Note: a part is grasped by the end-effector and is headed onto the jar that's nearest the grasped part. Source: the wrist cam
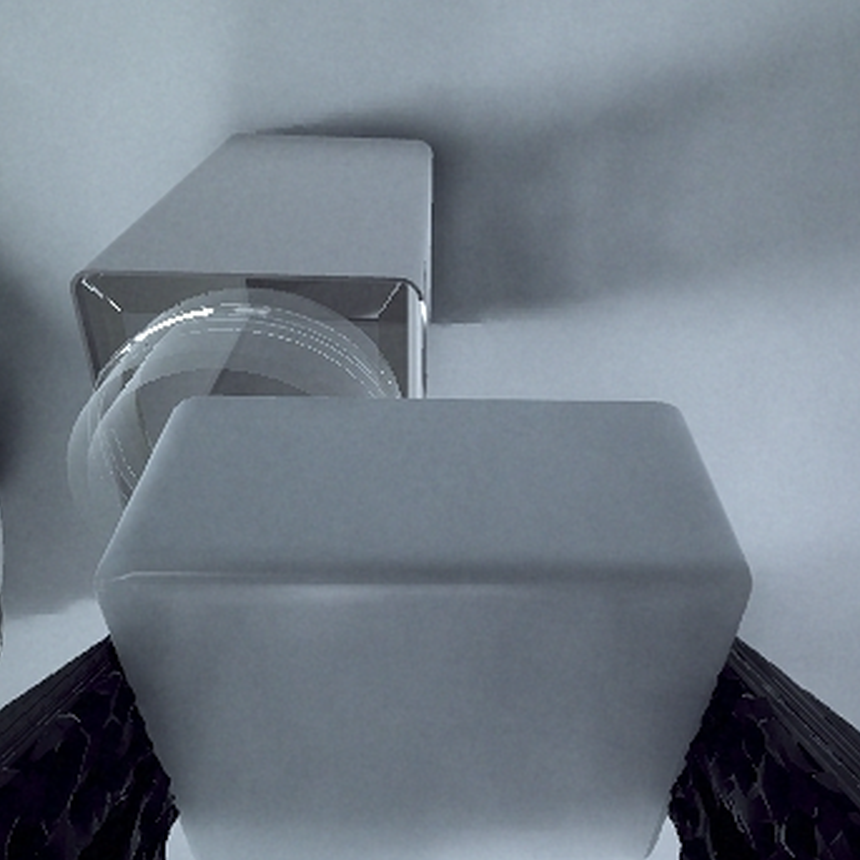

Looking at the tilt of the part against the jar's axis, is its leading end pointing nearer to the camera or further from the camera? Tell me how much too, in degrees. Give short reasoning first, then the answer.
Leading end at [431, 573]
20 mm back along its center line: [429, 714]
If it were straight, that would be at [428, 705]
The difference has a component of 10.3 px further from the camera
At about 5.99 px/mm, that's 10.3 / 5.99 = 1.7 mm
Its tail end leans asin(1.7 / 20) = 5° that way, so its leading end points nearer to the camera
Answer: 5° nearer
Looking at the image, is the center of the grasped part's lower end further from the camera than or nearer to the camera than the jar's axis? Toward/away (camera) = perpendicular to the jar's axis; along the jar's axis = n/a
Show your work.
Leading end at [431, 573], jar at [235, 492]
Gap along the axis ≈ 22.3 mm
Pushed straight on, it lands at [433, 471]
Its miss has a component of 55.2 px nearer to the camera
Scale that way ≈ 4.93 px/mm
Offset = 55.2 / 4.93 = 11.2 mm
Answer: Nearer
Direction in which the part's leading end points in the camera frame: [-0.03, -0.57, 0.82]
